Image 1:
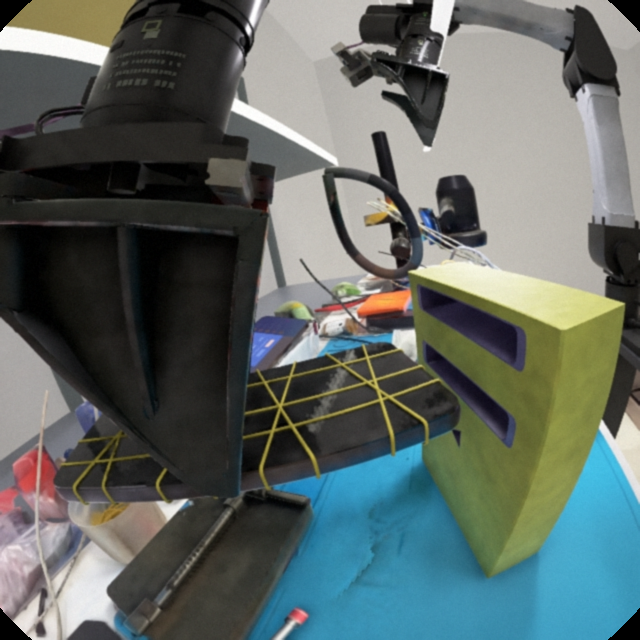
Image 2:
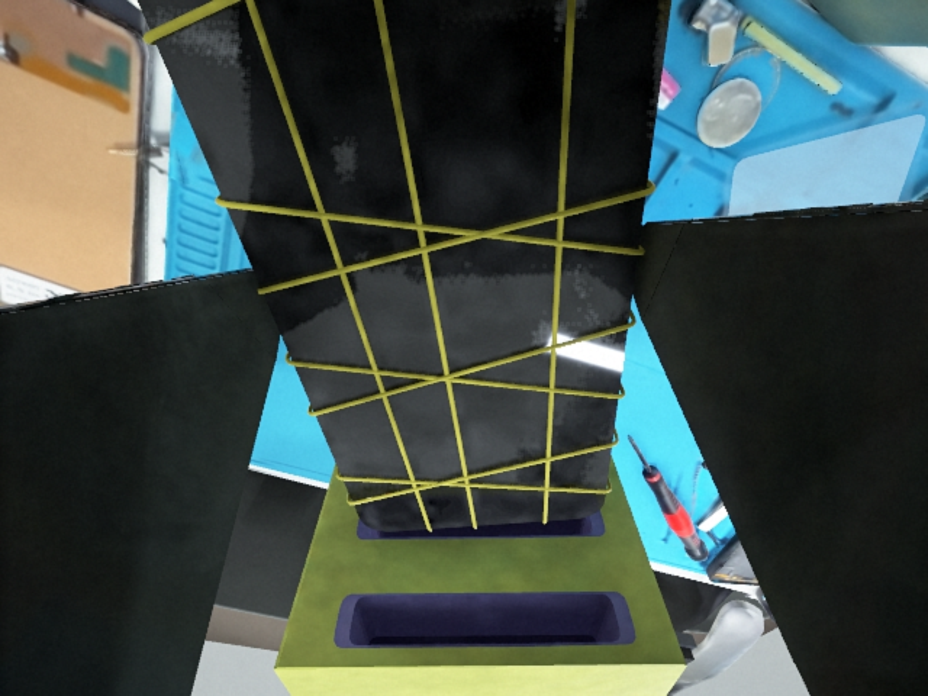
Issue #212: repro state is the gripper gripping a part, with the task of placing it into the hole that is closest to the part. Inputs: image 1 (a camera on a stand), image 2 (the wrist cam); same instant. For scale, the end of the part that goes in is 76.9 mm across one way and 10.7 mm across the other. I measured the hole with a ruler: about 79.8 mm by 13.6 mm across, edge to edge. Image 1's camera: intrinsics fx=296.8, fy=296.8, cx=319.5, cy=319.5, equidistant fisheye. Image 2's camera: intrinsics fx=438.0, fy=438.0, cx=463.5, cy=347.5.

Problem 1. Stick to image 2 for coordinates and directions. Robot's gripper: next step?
Swing the part's tail end 5 degrees right, pivoting on its leading end. Move the part 11.4 mm farther from the camera. Then slide it straight in.
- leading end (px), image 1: [422, 372]
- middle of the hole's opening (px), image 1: [459, 383]
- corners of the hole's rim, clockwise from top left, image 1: [425, 341], [510, 415], [505, 443], [426, 362]
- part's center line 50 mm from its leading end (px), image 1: [311, 404]
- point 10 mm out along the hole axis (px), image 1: [440, 388]
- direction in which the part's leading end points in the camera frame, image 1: [0.97, -0.23, 0.12]
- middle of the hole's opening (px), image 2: [480, 519]
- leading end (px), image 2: [482, 516]
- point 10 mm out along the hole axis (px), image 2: [480, 502]
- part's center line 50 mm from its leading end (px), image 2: [466, 401]
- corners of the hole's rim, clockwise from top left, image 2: [374, 504], [585, 501], [594, 535], [367, 537]
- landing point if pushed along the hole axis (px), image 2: [482, 548]
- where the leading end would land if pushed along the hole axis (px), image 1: [458, 361]
